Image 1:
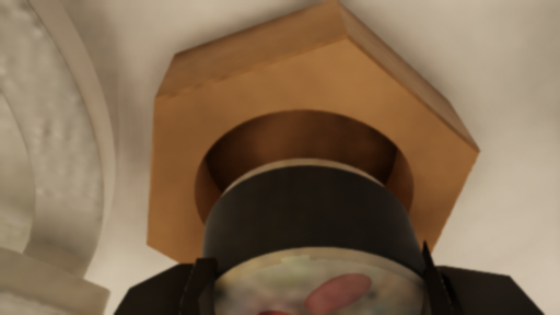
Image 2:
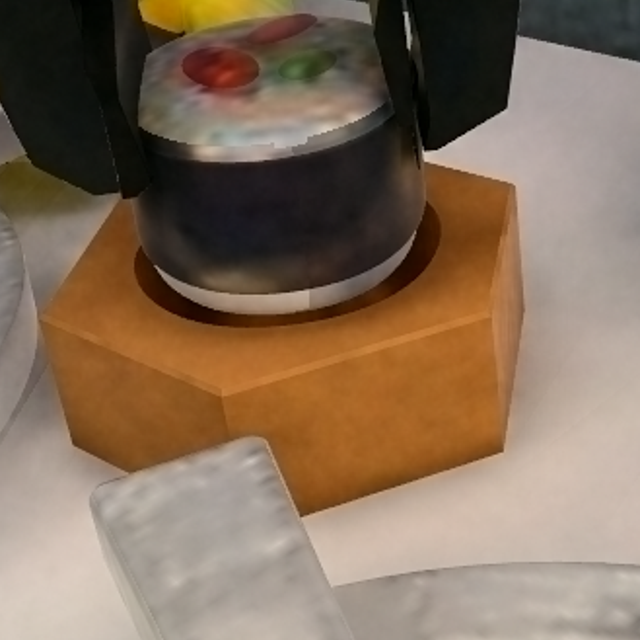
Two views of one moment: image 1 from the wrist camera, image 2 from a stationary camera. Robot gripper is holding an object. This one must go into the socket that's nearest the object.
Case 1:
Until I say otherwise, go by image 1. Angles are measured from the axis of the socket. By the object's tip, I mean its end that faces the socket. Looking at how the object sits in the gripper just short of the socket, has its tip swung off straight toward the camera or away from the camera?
Its tip has swung 4° toward the camera.

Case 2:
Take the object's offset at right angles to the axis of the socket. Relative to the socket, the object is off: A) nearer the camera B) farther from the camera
B
